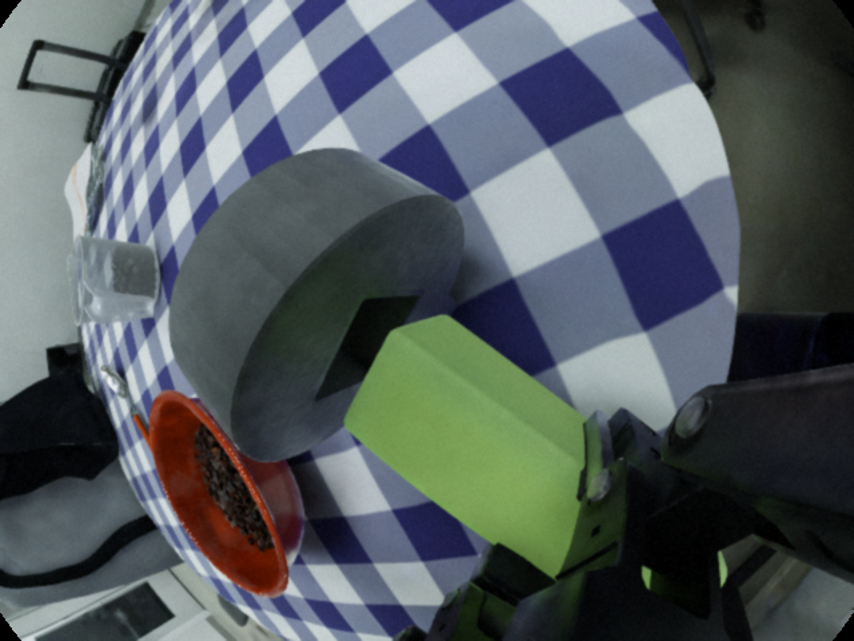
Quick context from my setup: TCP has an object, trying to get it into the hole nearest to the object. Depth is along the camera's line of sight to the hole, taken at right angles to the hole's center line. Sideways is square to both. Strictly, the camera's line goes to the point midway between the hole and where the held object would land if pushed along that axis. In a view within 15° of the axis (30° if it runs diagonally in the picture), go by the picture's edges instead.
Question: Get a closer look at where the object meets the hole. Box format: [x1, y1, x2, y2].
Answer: [200, 60, 640, 500]
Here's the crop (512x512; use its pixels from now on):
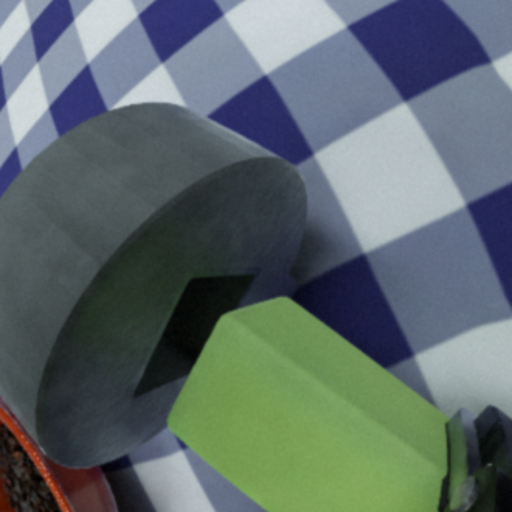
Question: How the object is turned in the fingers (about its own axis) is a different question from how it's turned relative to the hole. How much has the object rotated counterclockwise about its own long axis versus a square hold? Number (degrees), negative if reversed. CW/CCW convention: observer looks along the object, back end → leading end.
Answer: 1.0
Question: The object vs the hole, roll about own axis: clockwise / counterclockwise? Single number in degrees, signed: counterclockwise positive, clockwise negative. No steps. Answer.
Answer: 2.0
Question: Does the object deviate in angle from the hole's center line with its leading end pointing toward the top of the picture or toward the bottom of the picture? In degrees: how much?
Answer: Down, 0.4°
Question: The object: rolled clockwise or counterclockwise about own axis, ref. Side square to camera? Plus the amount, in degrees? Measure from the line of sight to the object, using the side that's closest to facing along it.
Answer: Counterclockwise, 30.1°
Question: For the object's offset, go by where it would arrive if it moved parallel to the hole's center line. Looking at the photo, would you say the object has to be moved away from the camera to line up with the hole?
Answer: Yes
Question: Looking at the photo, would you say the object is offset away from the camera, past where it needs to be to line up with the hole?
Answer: No
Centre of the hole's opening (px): [196, 332]
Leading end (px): [223, 352]
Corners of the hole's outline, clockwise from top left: [189, 278], [257, 272], [201, 368], [129, 400]
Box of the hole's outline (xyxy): [129, 272, 257, 400]
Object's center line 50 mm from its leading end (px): [396, 485]
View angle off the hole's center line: 69.3°
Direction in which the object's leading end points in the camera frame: [-0.78, -0.57, 0.26]
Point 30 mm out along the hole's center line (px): [290, 408]
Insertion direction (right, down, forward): [-0.77, -0.58, 0.27]
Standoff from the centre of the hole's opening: 10 mm
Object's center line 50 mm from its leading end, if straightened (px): [396, 486]
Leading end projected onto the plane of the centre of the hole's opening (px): [191, 326]
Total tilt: 0.8°
